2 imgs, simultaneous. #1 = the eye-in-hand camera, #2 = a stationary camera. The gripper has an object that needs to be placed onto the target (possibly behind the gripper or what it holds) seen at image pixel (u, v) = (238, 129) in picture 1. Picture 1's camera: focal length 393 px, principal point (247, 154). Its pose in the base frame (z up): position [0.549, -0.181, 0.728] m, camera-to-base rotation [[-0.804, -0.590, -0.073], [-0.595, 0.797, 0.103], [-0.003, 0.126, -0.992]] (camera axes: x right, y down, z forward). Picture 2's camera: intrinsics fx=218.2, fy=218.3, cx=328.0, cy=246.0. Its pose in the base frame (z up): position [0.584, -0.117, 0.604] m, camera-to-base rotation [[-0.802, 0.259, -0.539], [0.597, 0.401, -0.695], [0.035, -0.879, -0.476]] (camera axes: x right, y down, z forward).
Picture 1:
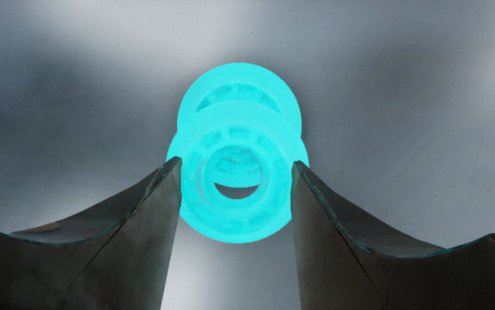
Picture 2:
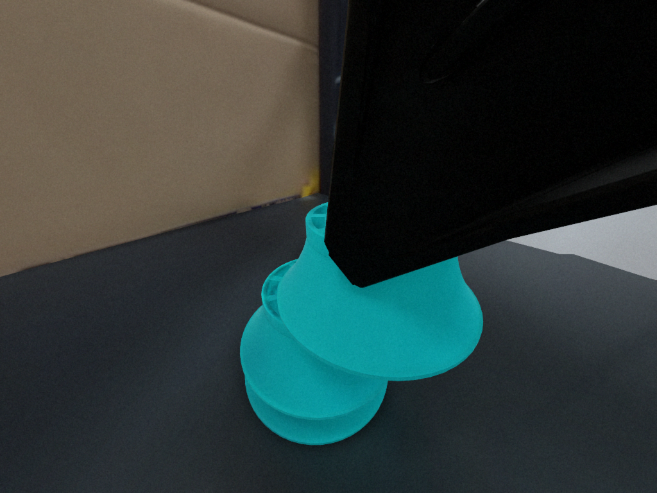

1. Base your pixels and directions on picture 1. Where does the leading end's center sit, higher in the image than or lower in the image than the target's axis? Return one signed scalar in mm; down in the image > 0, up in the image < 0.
18.5

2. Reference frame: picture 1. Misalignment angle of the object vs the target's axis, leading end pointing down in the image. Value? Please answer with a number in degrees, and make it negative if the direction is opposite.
3

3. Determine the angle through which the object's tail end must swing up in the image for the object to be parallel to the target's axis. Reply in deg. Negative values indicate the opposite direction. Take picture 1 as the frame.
-3
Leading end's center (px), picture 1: (237, 172)
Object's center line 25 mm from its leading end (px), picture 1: (235, 180)
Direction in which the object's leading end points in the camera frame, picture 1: [0.00, -0.08, 1.00]
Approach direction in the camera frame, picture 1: [0.00, -0.13, 0.99]
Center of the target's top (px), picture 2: (320, 285)
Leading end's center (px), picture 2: (372, 287)
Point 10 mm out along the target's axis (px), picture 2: (320, 262)
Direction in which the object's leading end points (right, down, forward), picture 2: [0.01, 0.89, 0.46]
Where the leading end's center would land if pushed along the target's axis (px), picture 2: (370, 297)
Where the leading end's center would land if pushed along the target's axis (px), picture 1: (237, 170)

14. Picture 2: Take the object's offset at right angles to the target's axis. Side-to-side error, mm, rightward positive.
18.2 mm

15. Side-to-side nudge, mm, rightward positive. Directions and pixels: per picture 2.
-18.2 mm
